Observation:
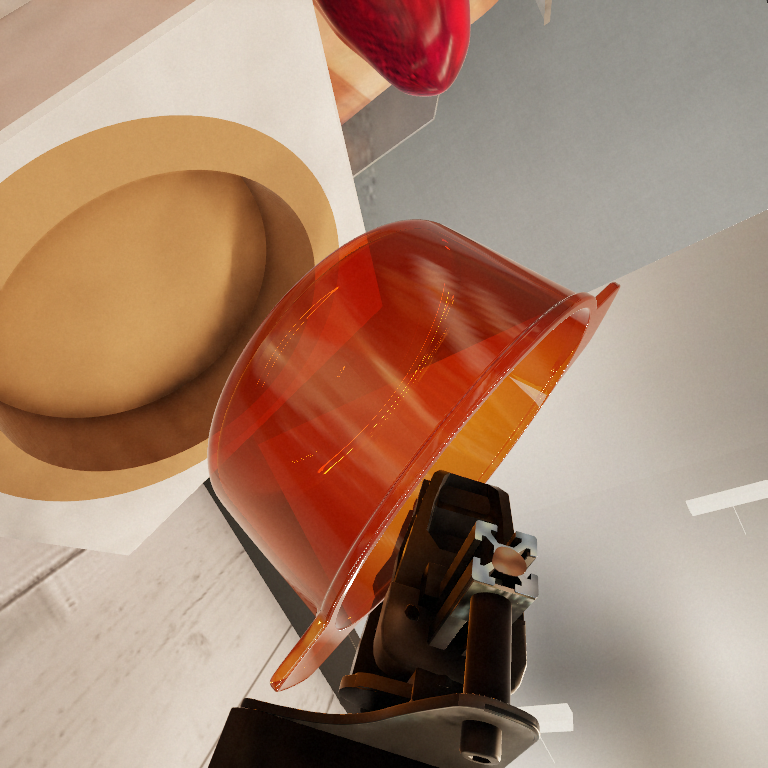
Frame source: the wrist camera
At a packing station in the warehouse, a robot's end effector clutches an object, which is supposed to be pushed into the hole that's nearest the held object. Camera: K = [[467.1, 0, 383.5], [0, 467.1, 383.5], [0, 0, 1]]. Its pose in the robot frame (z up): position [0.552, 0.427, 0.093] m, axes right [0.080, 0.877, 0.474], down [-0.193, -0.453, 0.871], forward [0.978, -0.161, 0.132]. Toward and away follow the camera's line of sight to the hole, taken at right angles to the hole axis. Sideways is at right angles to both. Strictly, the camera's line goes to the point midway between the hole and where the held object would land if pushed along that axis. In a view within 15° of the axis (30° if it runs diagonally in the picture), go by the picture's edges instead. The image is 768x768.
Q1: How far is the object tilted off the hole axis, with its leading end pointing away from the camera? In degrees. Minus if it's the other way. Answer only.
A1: -0.4
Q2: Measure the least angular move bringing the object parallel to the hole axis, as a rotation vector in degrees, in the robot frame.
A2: [0, 0, 0]
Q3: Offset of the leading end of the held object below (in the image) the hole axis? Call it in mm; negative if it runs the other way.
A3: -19
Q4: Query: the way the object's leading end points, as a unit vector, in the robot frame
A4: [0.41, -0.44, -0.80]
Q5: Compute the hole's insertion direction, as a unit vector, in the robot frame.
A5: [0.42, -0.44, -0.80]
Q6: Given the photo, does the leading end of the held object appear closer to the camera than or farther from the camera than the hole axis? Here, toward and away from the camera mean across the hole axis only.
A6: farther
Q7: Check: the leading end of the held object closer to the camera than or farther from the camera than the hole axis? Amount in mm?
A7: 8 mm farther
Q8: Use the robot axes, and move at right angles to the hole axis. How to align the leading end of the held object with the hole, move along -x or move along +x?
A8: -x
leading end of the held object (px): (345, 371)
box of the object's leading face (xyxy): [202, 218, 446, 497]
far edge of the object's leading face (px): (379, 413)
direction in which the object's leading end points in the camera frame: [-0.73, -0.57, 0.37]
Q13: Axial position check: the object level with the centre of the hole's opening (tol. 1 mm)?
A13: no
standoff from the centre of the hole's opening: 33 mm
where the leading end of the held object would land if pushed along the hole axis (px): (258, 300)
